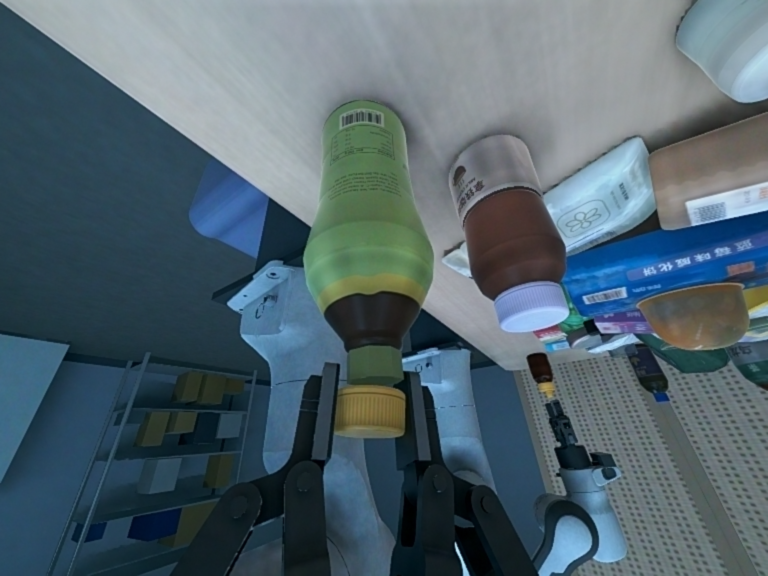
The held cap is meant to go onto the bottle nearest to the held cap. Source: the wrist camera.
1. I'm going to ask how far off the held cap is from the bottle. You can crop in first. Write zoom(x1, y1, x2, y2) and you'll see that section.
zoom(320, 350, 440, 470)
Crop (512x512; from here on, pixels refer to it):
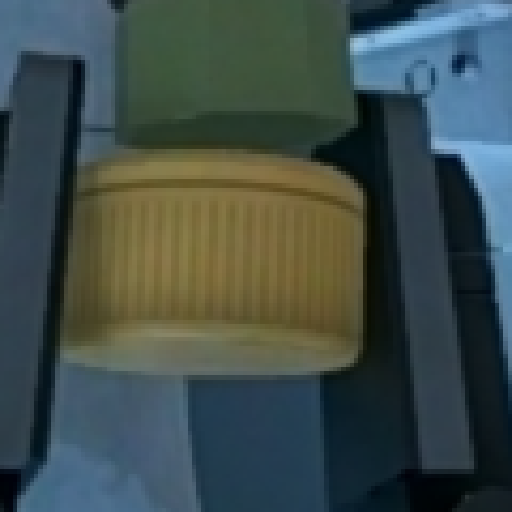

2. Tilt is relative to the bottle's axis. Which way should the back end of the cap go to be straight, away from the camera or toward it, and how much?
Away from the camera, 5 degrees.

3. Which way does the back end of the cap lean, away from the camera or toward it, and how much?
Toward the camera, 5 degrees.

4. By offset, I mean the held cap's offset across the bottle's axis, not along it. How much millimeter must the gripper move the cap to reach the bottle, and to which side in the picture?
3 mm to the right

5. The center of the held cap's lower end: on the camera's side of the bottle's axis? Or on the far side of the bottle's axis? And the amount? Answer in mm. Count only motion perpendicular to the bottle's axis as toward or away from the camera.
Unclear from this view: somewhere between 6 mm to the camera's side and 5 mm to the far side. I'd look again from closer, or from another side.

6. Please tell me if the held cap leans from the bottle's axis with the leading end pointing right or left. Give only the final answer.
Right

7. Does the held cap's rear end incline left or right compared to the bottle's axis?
Left
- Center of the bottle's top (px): (234, 135)
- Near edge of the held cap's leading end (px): (210, 145)
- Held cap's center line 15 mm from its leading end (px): (205, 345)
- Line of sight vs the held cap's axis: 77°
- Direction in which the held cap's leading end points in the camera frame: [0.02, -0.83, 0.56]
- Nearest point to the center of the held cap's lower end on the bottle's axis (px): (236, 185)
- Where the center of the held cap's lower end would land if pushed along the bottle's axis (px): (211, 136)
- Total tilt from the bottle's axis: 7°
